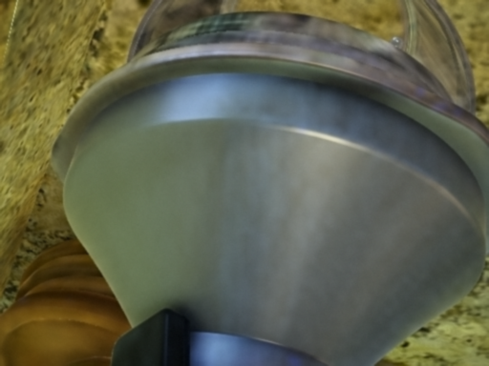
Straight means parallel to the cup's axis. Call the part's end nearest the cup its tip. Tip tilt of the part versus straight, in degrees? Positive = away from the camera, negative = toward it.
-18°
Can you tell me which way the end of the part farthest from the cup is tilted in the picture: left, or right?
Right
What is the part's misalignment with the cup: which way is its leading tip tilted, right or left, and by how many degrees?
Left, 5 degrees
